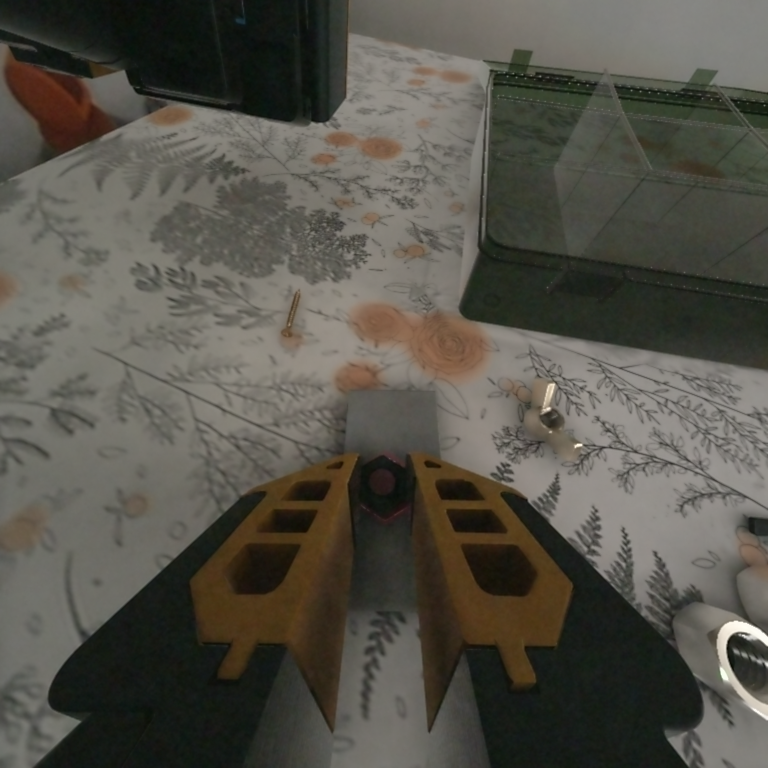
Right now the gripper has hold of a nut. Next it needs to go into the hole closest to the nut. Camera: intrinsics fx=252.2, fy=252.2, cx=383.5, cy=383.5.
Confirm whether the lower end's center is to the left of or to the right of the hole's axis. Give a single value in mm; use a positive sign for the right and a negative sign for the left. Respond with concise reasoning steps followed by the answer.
Lower end at (382, 480), hole at (385, 486)
Gap along the axis ≈ 4.6 mm
Pushed straight in, it lands at (382, 481)
Its miss has a component of 3.4 px to the left
Scale that way ≈ 2.48 px/mm
Offset = 3.4 / 2.48 = 1.4 mm
Final answer: -1.4

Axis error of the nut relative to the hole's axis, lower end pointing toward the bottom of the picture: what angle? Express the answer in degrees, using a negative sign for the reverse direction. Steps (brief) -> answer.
Lower end at (382, 480)
10 mm back along its center line: (381, 483)
If it were straight, that would be at (383, 478)
The difference has a component of 5.2 px toward the bottom of the picture
At about 3.05 px/mm, that's 5.2 / 3.05 = 1.7 mm
Its rear end leans asin(1.7 / 10) = 10° that way, so its lower end points toward the top of the picture
Final answer: -10

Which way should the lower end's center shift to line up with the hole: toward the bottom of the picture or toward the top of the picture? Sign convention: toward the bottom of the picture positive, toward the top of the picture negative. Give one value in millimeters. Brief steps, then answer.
Lower end at (382, 480), hole at (385, 486)
Gap along the axis ≈ 4.6 mm
Pushed straight in, it lands at (382, 481)
Its miss has a component of 4.7 px toward the top of the picture
Scale that way ≈ 2.67 px/mm
Offset = 4.7 / 2.67 = 1.8 mm
Final answer: 1.8

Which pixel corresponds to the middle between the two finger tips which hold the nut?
(382, 462)

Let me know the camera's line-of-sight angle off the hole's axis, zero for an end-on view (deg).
4 degrees

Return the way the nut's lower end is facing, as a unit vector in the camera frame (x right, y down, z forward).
[0.01, 0.26, 0.96]
